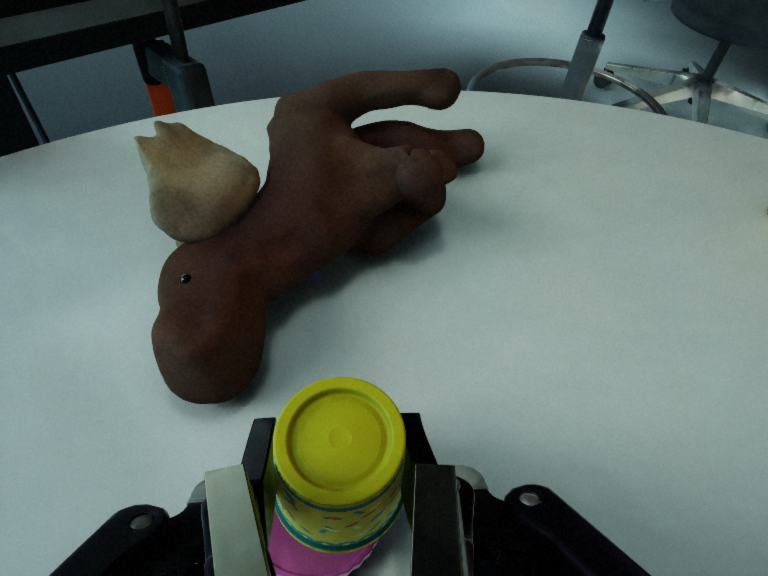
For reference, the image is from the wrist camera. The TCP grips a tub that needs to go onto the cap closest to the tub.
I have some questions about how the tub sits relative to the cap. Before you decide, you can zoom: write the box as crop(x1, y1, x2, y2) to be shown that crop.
crop(140, 216, 500, 576)
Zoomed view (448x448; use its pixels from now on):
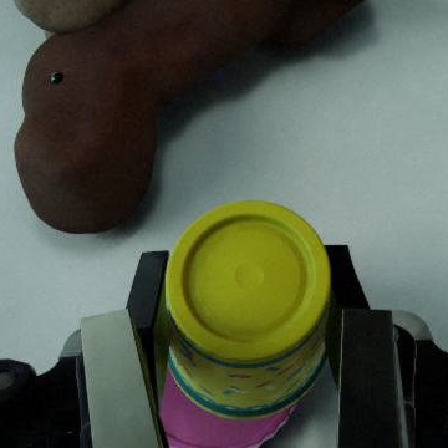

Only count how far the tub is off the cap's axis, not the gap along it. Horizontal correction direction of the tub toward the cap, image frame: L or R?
L

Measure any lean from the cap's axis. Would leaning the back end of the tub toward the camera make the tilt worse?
Yes

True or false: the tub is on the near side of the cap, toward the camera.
False

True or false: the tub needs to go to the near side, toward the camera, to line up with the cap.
True
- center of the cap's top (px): (218, 358)
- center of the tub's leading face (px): (248, 329)
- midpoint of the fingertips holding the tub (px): (248, 277)
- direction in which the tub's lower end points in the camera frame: [-0.07, 0.56, 0.82]
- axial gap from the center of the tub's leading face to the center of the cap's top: 16.7 mm
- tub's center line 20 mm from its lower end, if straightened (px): (249, 300)
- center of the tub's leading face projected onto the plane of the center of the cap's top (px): (248, 350)
